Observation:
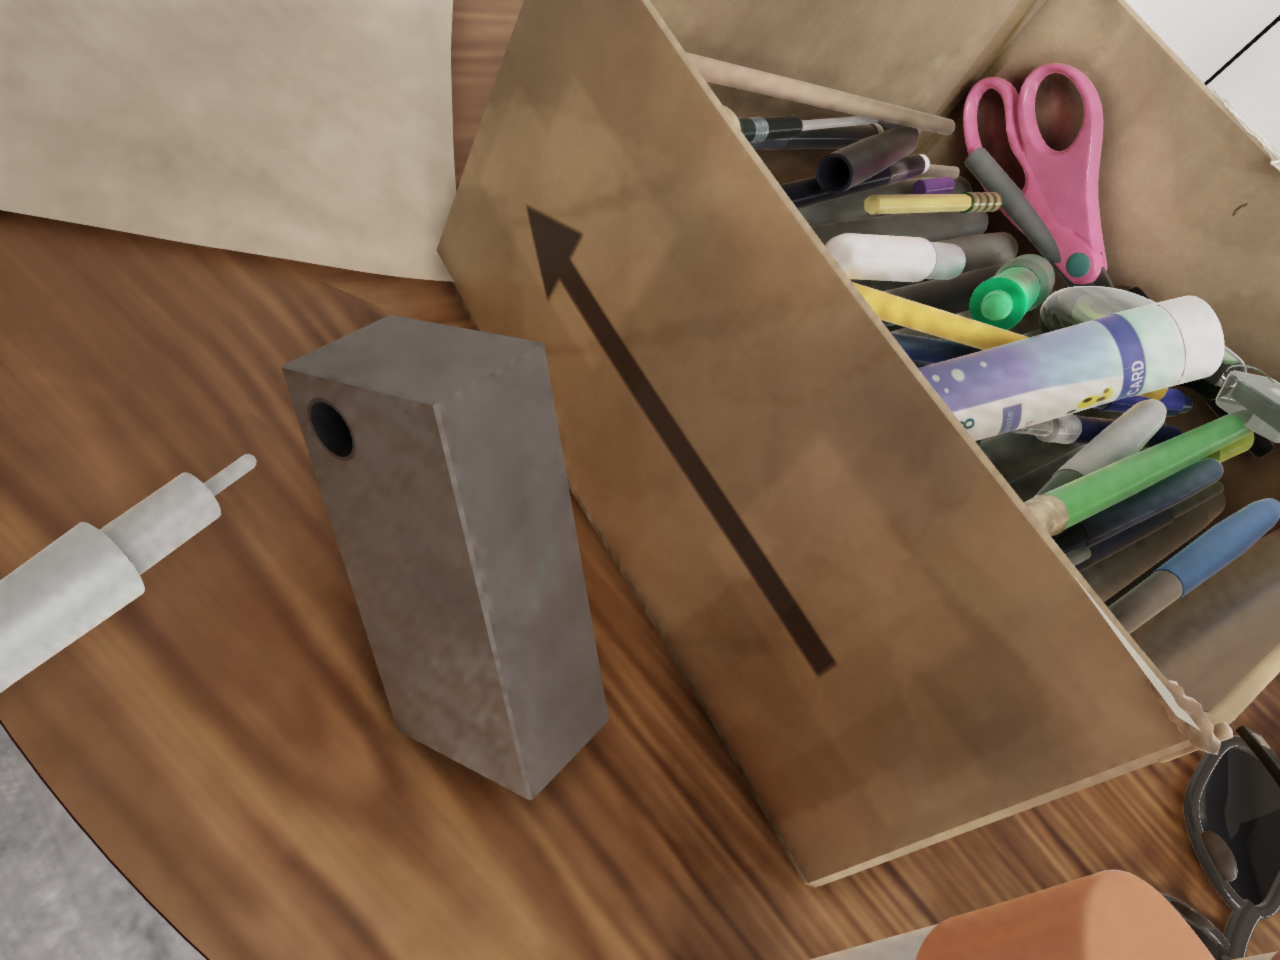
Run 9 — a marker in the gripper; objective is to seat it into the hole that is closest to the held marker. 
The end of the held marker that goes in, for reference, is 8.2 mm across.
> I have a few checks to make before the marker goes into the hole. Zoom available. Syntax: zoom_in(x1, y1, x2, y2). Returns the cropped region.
zoom_in(70, 320, 430, 680)
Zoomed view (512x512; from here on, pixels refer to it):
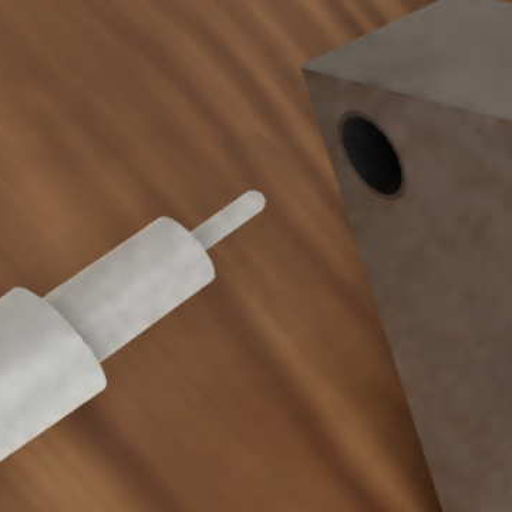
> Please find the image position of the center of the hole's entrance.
(371, 156)
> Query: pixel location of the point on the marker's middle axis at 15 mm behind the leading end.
(146, 276)
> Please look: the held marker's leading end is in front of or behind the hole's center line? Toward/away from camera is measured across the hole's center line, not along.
Behind
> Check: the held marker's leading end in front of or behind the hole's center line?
Behind
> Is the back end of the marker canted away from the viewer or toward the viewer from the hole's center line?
Away
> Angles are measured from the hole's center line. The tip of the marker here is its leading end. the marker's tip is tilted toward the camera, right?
yes
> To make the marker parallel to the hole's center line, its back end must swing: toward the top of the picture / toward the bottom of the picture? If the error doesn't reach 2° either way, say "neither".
Up
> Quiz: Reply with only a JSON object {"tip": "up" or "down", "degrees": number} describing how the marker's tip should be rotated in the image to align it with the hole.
{"tip": "down", "degrees": 7}
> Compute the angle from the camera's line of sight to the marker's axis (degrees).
68°
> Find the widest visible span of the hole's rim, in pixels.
88 px
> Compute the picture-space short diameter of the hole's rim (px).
43 px
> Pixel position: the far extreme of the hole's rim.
(352, 166)
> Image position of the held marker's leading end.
(262, 195)
